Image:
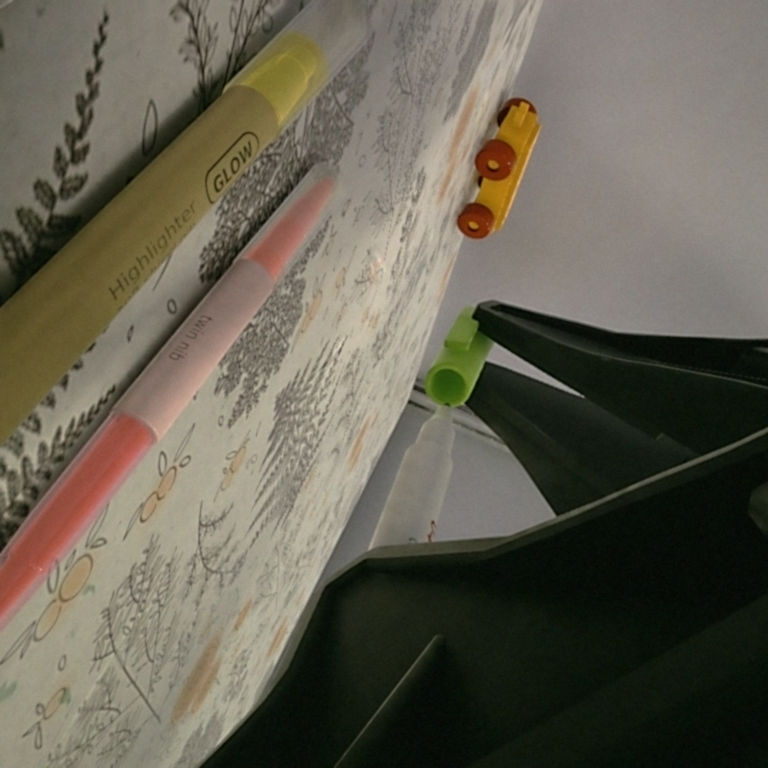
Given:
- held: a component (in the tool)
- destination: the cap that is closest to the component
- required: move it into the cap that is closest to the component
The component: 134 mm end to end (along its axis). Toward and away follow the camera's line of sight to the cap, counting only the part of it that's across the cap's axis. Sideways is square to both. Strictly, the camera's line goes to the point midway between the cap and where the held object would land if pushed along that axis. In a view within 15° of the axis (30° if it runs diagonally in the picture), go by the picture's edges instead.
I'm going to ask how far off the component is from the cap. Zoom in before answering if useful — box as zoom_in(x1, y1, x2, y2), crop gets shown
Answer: zoom_in(370, 320, 510, 460)
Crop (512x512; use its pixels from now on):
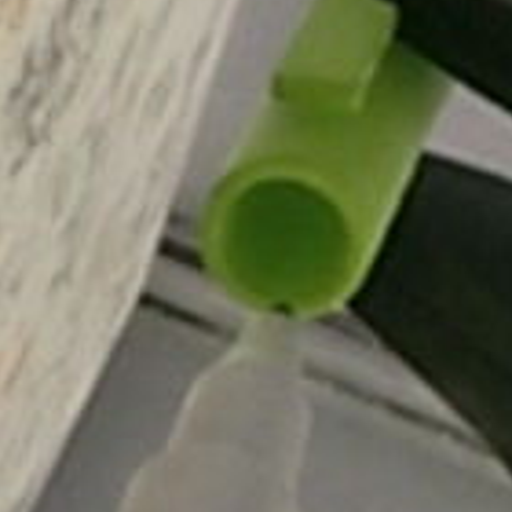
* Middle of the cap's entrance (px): (283, 239)
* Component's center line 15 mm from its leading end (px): (241, 436)
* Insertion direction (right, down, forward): [0.26, -0.36, 0.90]
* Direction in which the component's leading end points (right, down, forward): [0.24, -0.48, 0.84]
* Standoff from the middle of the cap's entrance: 2.8 mm
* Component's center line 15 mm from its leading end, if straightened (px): (236, 404)
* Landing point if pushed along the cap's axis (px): (292, 290)
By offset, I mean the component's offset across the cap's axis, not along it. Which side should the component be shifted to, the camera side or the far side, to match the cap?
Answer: The camera side, 2.9 mm.
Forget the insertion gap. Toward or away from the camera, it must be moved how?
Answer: Toward the camera
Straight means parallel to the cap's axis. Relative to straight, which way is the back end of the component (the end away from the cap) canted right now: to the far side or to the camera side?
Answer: Far side
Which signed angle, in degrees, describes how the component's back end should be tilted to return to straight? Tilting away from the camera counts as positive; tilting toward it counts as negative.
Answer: -7°
